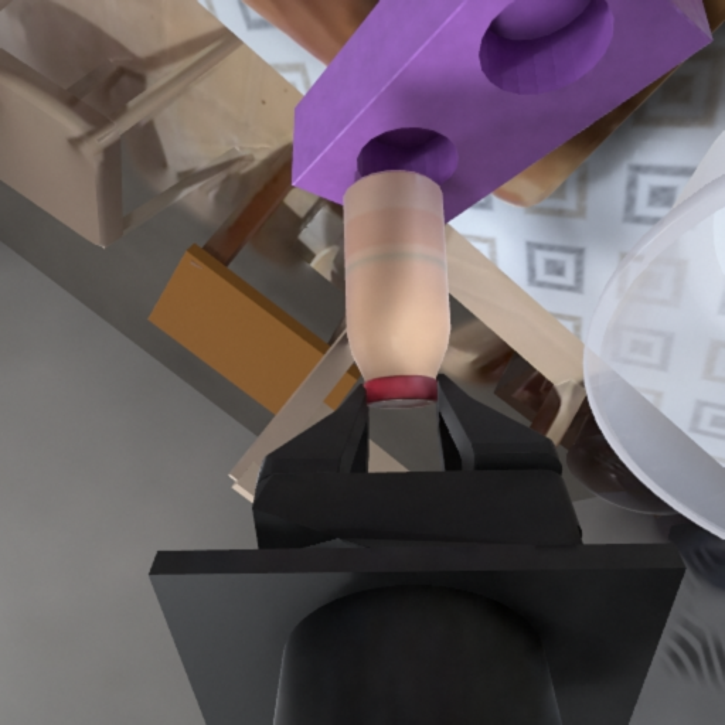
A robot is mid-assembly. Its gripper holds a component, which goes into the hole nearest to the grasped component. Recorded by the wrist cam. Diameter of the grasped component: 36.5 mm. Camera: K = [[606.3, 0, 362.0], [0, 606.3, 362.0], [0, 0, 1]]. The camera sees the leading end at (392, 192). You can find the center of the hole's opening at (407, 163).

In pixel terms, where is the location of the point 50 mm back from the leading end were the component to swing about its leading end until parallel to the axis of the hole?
(395, 313)
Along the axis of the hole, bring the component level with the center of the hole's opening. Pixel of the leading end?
(391, 173)
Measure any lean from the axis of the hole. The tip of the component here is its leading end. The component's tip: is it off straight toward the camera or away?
Toward, by 8.4°.
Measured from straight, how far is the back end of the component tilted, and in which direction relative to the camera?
8.4°, away from the camera
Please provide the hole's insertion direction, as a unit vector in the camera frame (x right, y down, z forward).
[-0.01, -0.94, 0.35]
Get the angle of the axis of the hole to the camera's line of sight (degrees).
51.6°
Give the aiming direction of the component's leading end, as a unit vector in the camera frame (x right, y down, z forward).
[-0.03, -0.98, 0.21]
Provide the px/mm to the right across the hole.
2.7
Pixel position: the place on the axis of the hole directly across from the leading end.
(408, 182)
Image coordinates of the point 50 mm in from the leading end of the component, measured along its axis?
(397, 320)
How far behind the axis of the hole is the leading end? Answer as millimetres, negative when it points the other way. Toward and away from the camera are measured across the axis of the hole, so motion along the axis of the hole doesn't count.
5.4
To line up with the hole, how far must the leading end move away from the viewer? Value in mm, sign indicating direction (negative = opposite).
-5.4
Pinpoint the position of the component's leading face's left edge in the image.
(345, 195)
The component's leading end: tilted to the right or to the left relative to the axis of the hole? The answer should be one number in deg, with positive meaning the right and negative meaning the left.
-0.6
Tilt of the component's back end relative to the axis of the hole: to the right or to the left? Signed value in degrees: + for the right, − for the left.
0.6
